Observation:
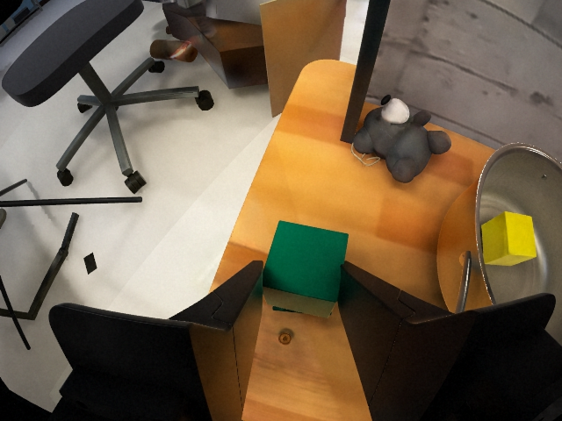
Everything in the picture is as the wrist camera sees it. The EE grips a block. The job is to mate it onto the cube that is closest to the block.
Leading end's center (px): [304, 283]
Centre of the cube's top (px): [304, 283]
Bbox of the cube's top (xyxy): [271, 252, 336, 315]
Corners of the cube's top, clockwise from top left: [278, 252], [336, 257], [331, 315], [271, 310]
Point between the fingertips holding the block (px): [294, 273]
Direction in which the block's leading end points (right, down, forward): [0.05, 0.56, 0.83]
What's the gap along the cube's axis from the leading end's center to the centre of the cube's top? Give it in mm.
Unclear from nearly end-on: probably 0 to 14 mm. A side view would help.
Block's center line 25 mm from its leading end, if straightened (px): [306, 276]
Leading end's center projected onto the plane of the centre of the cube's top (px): [303, 284]
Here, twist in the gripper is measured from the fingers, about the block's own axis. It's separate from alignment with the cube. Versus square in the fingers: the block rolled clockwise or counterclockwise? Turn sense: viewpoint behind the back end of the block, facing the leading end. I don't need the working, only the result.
Clockwise
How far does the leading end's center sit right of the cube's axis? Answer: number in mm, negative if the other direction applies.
-1
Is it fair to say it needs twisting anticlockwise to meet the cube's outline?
Yes
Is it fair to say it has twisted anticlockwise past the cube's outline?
No
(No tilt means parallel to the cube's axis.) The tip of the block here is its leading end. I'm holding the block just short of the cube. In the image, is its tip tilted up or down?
Down
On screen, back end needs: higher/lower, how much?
Lower, 13°
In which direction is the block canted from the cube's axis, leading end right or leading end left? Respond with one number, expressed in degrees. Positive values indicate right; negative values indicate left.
0
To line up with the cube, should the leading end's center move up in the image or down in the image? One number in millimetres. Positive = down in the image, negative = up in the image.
0
